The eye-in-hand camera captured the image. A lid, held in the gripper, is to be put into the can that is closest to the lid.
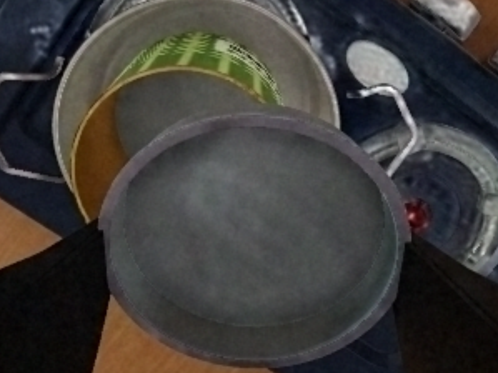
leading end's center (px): (253,221)
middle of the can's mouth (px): (183,175)
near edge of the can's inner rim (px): (196,70)
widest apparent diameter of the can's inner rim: 217 px
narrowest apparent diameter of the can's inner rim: 200 px
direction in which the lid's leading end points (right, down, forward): [0.02, -0.36, 0.93]
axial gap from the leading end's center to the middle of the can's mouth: 30.3 mm
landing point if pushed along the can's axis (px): (252,164)
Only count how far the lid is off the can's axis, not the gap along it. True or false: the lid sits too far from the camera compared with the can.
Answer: False
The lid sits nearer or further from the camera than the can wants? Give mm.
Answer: Nearer, 6.0 mm.
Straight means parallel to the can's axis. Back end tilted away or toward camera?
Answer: away
